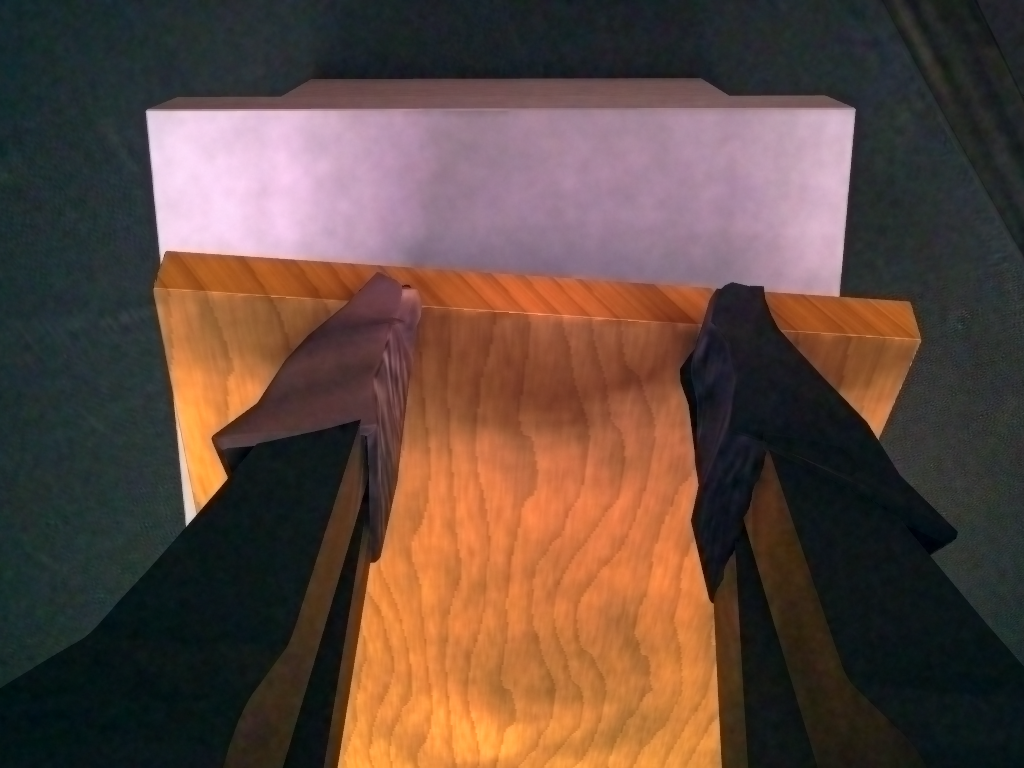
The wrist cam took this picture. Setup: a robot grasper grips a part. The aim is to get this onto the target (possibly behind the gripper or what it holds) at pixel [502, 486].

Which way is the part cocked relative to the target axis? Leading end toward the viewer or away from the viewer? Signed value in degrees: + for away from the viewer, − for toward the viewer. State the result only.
-28
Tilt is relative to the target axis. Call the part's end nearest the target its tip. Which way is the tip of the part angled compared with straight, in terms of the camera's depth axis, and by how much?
Toward the camera, 28°
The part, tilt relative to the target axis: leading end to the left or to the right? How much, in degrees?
right, 1 deg
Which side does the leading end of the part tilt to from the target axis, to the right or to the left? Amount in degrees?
right, 1 deg
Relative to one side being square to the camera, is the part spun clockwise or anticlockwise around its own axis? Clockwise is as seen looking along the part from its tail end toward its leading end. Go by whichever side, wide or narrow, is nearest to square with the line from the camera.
clockwise
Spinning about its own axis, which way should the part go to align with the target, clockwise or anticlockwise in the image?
It should go anticlockwise.
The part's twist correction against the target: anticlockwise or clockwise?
The twist correction is anticlockwise.
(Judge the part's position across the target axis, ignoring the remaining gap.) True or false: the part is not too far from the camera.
False
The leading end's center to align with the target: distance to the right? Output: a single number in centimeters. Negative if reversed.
-0.11
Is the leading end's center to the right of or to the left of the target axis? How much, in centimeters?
right, 0.11 cm
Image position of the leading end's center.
[508, 571]
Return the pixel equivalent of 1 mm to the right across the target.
5.5
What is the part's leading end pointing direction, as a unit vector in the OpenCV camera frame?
[0.03, -0.72, 0.69]
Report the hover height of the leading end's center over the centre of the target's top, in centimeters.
3.14 cm
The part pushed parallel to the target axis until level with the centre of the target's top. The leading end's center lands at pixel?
[508, 490]
